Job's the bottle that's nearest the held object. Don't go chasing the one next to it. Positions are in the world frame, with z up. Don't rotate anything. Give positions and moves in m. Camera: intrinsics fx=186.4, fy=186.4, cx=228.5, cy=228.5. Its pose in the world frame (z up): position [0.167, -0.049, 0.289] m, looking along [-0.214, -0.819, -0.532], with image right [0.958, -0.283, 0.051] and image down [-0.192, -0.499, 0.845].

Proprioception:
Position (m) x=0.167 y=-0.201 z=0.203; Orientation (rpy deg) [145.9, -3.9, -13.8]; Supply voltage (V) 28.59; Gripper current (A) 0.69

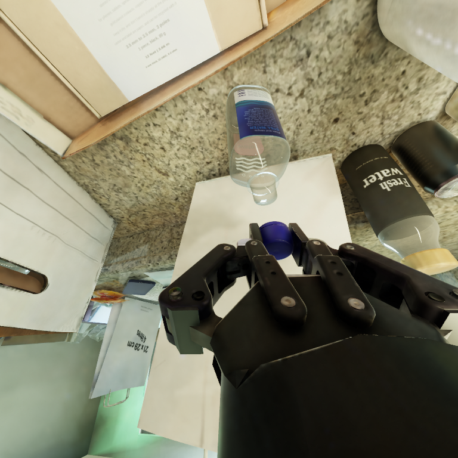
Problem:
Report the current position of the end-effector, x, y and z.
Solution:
x=0.167 y=-0.201 z=0.203

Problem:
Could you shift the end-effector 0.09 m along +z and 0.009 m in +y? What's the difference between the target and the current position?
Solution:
x=0.000 y=0.009 z=0.090
